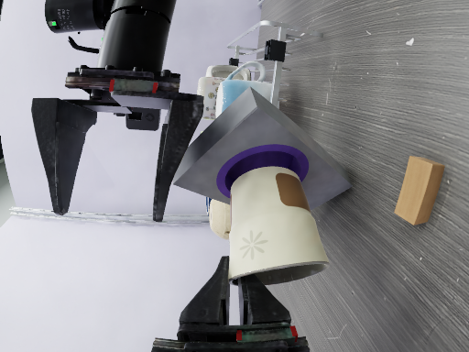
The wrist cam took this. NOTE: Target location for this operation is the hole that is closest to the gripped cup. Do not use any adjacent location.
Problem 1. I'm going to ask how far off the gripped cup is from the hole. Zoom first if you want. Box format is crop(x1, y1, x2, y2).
crop(160, 100, 350, 290)
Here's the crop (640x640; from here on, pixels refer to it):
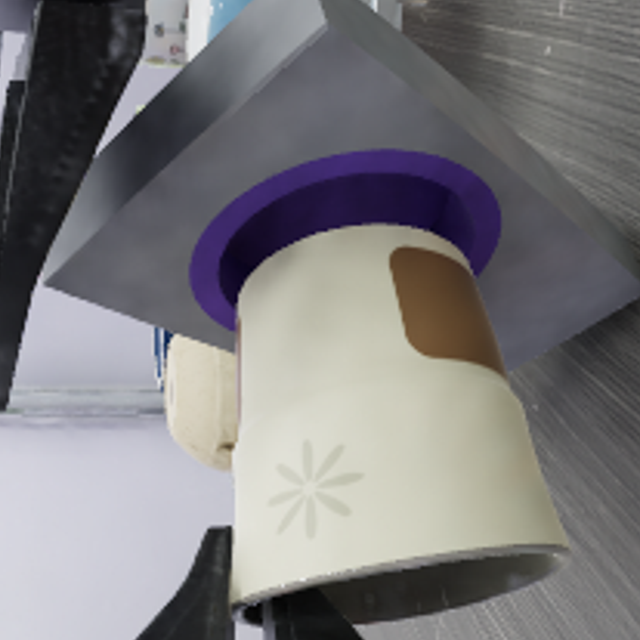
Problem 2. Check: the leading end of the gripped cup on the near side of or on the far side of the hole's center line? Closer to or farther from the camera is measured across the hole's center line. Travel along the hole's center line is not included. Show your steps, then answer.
Leading end at (356, 292), hole at (349, 262)
Gap along the axis ≈ 5.9 mm
Pushed straight in, it lands at (351, 275)
Its miss has a component of 12.9 px to the far side
Scale that way ≈ 2.06 px/mm
Offset = 12.9 / 2.06 = 6.3 mm
Answer: Far side
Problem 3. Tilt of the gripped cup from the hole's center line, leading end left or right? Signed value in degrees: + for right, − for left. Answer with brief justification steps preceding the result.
Leading end at (356, 292)
50 mm back along its center line: (382, 464)
If it were straight, that would be at (396, 462)
The difference has a component of 14.6 px left
At about 4.15 px/mm, that's 14.6 / 4.15 = 3.5 mm
Its back end leans asin(3.5 / 50) = 4° that way, so its leading end points right
Answer: +4
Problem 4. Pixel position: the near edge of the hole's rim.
(327, 178)
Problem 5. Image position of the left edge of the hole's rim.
(222, 294)
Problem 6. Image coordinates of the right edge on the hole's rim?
(475, 230)
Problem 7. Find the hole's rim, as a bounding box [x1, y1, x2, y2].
[218, 172, 474, 333]
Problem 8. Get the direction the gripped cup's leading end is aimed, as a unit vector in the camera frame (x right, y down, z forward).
[-0.06, -0.80, 0.60]
